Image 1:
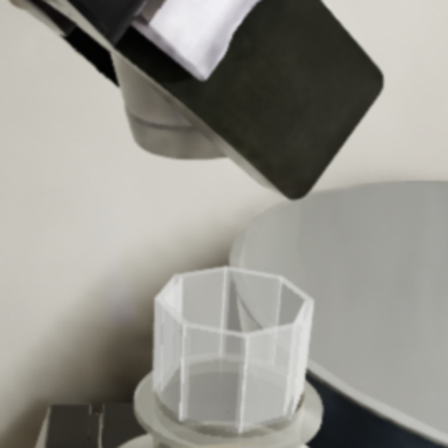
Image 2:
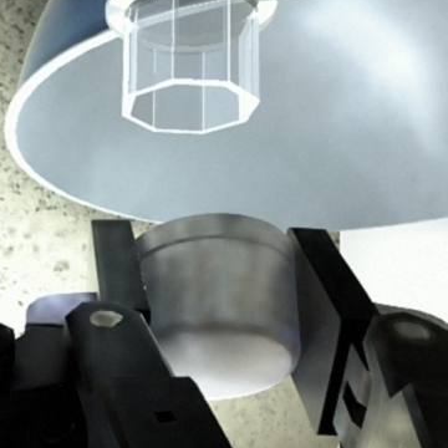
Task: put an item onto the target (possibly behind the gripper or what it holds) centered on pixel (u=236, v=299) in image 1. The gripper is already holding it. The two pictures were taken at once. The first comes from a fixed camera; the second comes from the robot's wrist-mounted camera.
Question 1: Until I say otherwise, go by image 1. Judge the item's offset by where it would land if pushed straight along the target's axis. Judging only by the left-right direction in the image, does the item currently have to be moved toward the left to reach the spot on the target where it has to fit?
No

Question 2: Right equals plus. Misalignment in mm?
-2 mm

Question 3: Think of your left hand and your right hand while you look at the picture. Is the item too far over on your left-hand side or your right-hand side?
It's too far over on the left-hand side.

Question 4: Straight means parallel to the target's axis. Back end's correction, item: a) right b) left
a

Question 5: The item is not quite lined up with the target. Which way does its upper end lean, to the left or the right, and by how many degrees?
To the left, 16°

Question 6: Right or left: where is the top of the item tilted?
left

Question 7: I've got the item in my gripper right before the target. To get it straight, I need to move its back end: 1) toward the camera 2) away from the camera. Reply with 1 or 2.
2

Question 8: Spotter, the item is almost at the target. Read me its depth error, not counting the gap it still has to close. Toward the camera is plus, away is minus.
-3 mm
